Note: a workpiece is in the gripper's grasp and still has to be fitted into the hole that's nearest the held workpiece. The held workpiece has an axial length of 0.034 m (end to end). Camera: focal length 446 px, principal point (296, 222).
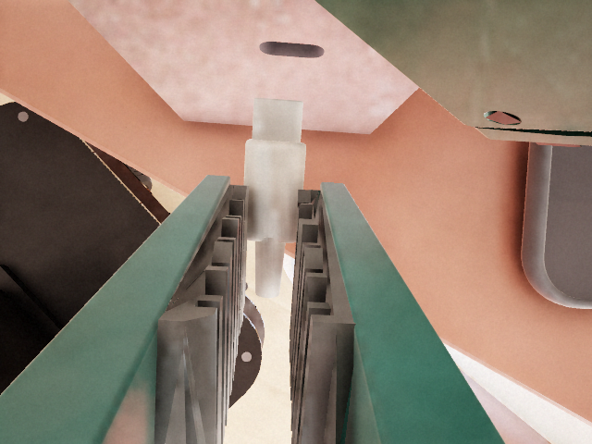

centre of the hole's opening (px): (291, 50)
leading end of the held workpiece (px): (278, 99)
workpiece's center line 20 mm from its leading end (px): (271, 217)
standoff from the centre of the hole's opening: 11 mm
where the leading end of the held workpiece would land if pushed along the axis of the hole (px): (282, 34)
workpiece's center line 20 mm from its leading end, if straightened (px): (270, 219)

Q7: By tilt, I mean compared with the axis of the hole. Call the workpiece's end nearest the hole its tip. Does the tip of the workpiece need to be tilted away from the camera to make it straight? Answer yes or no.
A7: yes

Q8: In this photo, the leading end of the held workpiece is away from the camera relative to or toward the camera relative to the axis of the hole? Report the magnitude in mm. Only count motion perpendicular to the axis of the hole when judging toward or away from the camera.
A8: 6 mm toward
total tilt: 12 degrees
